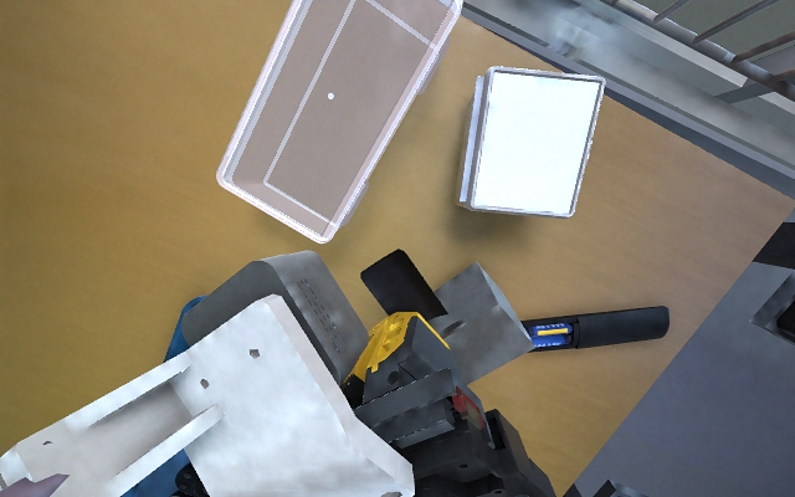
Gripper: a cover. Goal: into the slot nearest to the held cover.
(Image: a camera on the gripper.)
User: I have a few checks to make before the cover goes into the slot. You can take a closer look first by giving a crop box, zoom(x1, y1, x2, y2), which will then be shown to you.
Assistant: zoom(320, 220, 500, 400)
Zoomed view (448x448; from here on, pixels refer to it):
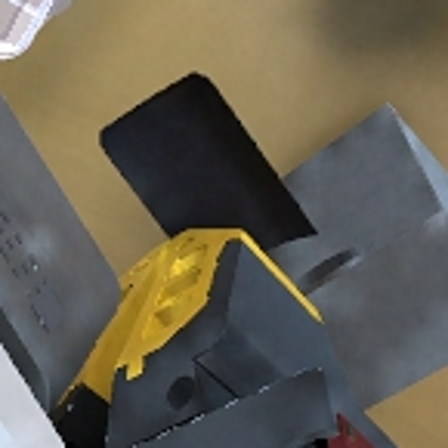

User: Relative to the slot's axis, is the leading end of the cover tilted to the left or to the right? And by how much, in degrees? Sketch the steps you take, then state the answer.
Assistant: Leading end at (262,257)
50 mm back along its center line: (161,119)
If it were straight, that would be at (144,131)
The difference has a component of 20.1 px to the right
At about 3.7 px/mm, that's 20.1 / 3.7 = 5.4 mm
Its tail end leans asin(5.4 / 50) = 6° that way, so its leading end points to the left
So: 6° left

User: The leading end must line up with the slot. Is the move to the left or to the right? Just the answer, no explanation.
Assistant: right

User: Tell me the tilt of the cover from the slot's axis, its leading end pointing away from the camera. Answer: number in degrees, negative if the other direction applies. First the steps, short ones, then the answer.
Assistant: If it were straight, the cover would be seen about 64° from end-on
It's seen about 62° from end-on
Its tail end leans 64 - 62 = 2° nearer to the camera, so its leading end points further from the camera
So: +2

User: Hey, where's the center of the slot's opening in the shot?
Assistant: (317,272)

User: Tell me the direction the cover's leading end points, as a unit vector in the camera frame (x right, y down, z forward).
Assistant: [0.57, 0.80, 0.18]

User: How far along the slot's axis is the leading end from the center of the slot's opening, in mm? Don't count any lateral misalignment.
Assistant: 15.1 mm

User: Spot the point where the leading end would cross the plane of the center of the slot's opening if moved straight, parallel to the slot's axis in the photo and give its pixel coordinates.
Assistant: (296,293)
